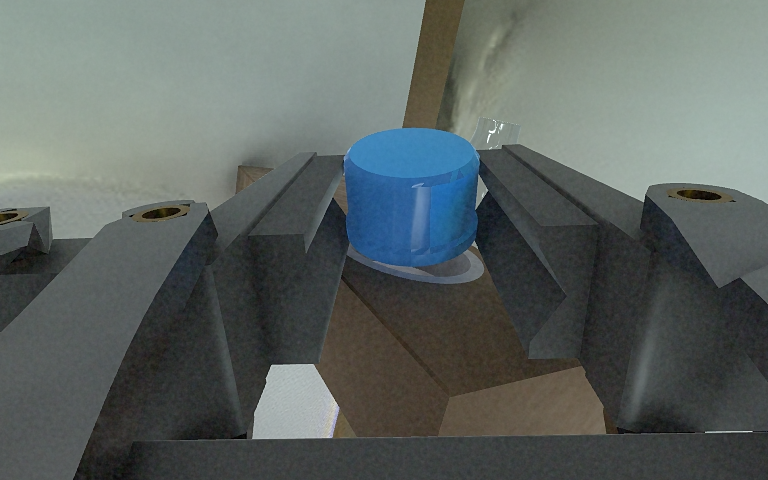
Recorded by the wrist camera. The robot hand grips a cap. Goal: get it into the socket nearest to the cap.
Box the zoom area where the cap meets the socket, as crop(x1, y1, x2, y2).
crop(230, 80, 520, 370)
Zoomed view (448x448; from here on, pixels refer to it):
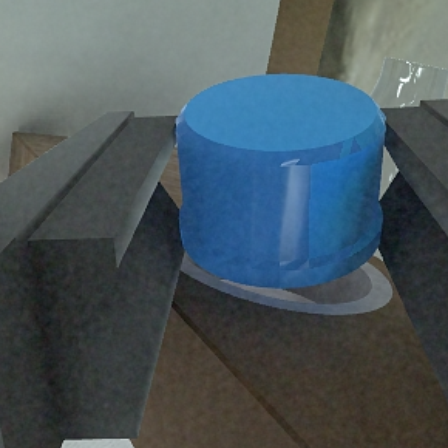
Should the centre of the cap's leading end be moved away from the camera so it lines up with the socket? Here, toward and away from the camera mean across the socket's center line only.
Yes
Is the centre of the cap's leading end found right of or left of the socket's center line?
Left
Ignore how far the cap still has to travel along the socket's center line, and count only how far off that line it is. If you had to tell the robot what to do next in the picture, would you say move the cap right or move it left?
I'd say move it right.
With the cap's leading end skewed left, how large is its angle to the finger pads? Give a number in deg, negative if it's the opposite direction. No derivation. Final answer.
0.5
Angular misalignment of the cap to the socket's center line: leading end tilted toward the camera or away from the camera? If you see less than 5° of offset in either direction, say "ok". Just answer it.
Away
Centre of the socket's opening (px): (275, 260)
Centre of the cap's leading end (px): (279, 226)
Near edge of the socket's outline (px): (267, 296)
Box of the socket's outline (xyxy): [179, 226, 372, 303]
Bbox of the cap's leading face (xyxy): [180, 179, 381, 287]
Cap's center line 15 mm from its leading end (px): (279, 143)
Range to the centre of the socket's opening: 12.8 cm
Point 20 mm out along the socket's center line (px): (300, 159)
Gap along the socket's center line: 11.0 mm
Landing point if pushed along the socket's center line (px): (265, 287)
